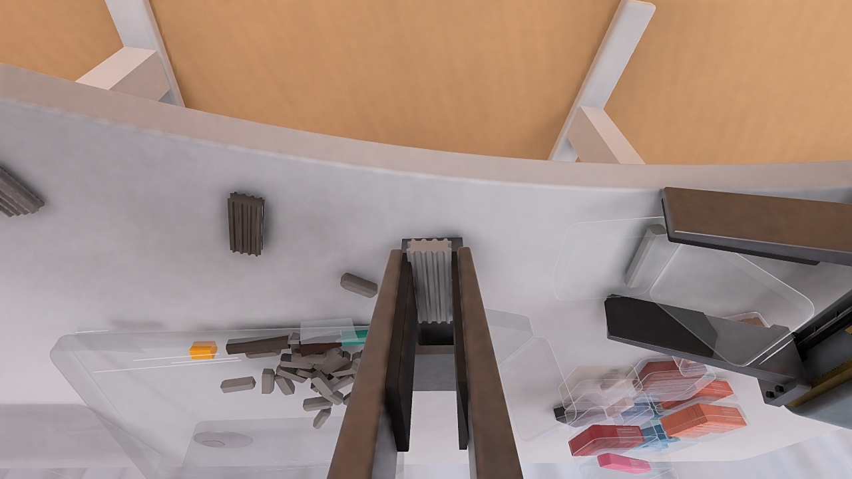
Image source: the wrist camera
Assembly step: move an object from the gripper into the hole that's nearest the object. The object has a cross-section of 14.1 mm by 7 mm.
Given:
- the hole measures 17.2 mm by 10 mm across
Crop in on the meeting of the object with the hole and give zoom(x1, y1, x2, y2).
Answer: zoom(370, 240, 510, 380)
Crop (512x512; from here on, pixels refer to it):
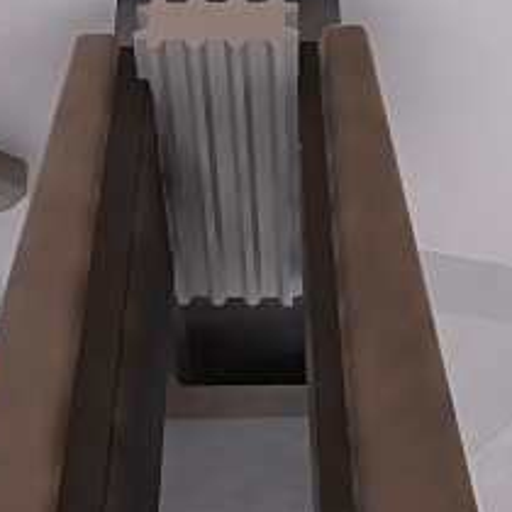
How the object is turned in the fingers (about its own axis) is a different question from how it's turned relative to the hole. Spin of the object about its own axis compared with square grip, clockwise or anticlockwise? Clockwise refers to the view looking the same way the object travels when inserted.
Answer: clockwise
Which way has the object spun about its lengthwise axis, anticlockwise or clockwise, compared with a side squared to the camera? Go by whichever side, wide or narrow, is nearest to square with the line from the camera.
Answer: clockwise
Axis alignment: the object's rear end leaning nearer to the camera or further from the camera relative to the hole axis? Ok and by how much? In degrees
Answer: further, 6°
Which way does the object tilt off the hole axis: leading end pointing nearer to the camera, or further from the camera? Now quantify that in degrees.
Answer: nearer, 6°
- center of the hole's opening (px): (245, 344)
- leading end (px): (235, 277)
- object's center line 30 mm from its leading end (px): (219, 70)
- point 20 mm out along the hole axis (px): (239, 246)
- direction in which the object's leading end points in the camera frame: [0.06, 0.76, 0.65]
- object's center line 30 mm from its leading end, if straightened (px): (223, 97)
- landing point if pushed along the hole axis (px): (240, 345)
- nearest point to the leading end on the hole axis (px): (241, 277)
